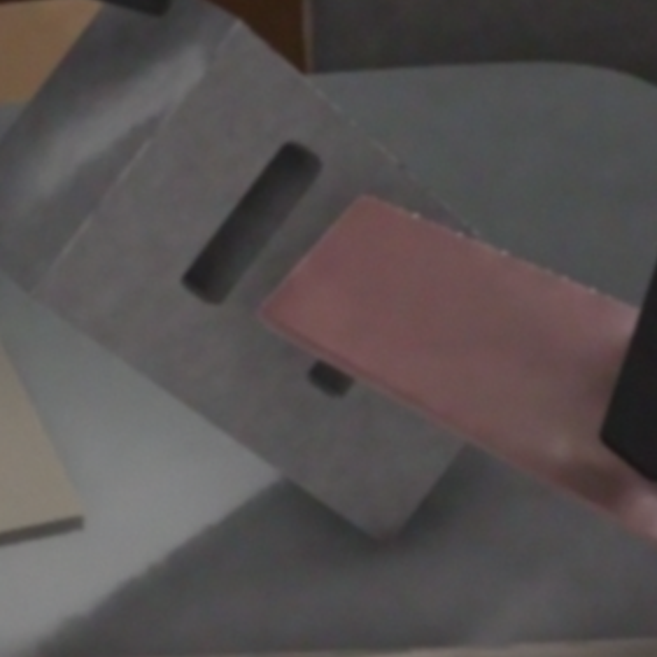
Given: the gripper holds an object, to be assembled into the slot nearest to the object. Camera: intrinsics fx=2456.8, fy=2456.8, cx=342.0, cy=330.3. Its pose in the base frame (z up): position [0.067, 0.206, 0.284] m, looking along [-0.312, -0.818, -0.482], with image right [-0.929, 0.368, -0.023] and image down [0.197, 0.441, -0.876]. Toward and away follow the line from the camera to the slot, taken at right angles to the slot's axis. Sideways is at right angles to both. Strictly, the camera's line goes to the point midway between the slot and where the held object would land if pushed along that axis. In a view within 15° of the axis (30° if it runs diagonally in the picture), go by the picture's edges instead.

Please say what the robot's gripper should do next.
Tilt the object's rear end 6.5° toward the bottom of the picture and 8.2° to the near side, pivoting on its leading end. Twist it 12.6° counterclockwise, as seen from its rear end. Then guide it straight in.

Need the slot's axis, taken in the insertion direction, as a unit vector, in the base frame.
[0.20, -0.98, 0.00]

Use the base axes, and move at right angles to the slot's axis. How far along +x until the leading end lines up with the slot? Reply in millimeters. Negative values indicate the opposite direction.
0

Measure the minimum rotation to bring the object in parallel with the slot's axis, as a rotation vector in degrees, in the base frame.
[1, 0, -10]

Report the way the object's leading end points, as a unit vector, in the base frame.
[0.38, -0.93, 0.02]
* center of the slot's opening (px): (253, 222)
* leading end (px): (310, 258)
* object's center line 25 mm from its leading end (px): (409, 306)
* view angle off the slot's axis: 39.3°
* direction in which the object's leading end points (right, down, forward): [-0.69, -0.35, 0.63]
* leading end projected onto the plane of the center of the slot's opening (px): (252, 218)
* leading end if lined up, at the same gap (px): (311, 263)
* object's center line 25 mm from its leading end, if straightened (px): (389, 312)
